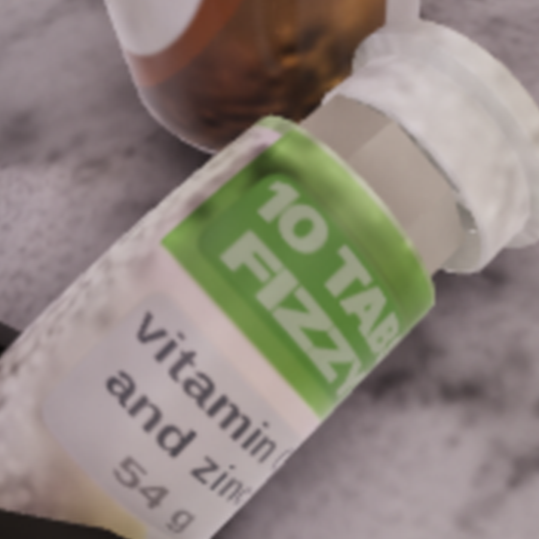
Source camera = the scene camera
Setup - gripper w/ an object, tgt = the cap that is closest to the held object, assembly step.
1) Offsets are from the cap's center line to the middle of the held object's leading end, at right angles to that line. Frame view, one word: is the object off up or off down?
up
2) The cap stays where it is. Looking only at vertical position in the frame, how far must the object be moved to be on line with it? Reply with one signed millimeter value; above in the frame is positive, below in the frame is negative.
-1.8 mm
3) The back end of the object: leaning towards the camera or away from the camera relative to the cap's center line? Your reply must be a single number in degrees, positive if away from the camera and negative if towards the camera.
1
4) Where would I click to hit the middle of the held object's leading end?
[390, 174]
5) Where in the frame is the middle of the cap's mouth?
[396, 188]
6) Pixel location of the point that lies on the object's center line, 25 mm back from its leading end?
[234, 319]
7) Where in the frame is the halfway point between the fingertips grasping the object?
[63, 519]
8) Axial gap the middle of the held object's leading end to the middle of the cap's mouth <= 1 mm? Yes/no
yes
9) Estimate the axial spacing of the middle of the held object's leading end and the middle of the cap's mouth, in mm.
0.2
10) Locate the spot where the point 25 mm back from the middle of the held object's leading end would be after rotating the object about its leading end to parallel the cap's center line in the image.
[233, 317]
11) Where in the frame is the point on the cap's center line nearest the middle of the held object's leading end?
[396, 189]
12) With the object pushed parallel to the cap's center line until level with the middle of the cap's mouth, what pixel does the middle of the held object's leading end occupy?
[391, 173]
